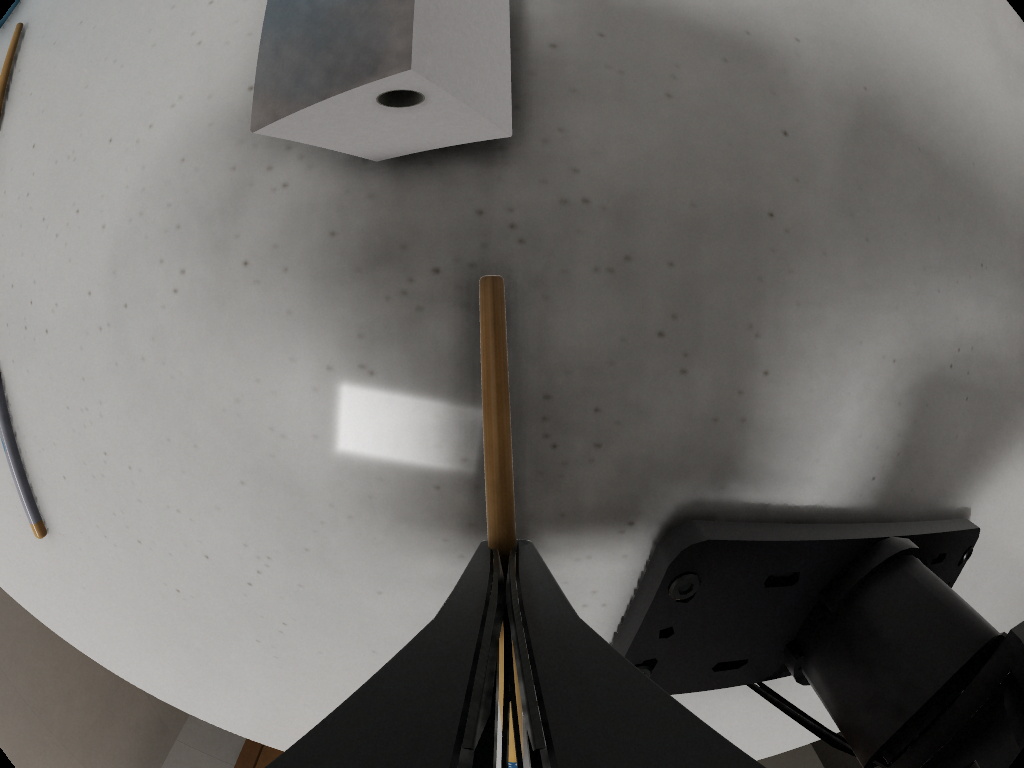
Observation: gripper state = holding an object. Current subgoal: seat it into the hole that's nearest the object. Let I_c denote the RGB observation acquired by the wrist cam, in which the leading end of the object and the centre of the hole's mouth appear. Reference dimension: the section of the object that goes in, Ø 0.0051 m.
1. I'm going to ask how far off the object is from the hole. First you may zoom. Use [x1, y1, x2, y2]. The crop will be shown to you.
[320, 0, 750, 430]
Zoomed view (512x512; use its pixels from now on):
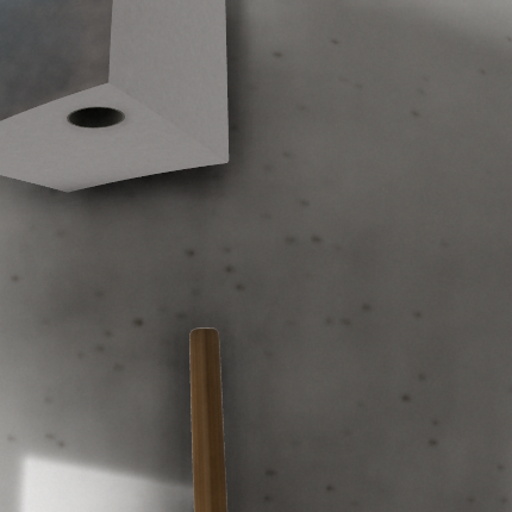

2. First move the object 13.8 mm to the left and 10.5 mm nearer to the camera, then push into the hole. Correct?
No. Swing the object's tail end 2 deg nearer to the camera, pivoting on its leading end. Then make that move, and guide it straight in.

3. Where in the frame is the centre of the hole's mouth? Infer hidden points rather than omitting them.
(95, 117)

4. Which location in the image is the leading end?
(204, 328)

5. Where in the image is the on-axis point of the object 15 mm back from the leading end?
(207, 430)

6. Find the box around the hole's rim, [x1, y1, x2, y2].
[69, 107, 122, 127]

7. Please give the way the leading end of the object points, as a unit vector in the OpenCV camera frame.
[-0.02, -0.95, -0.30]

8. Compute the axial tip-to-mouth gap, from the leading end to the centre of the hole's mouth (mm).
27.5 mm

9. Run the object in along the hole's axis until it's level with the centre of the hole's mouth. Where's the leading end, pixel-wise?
(200, 142)
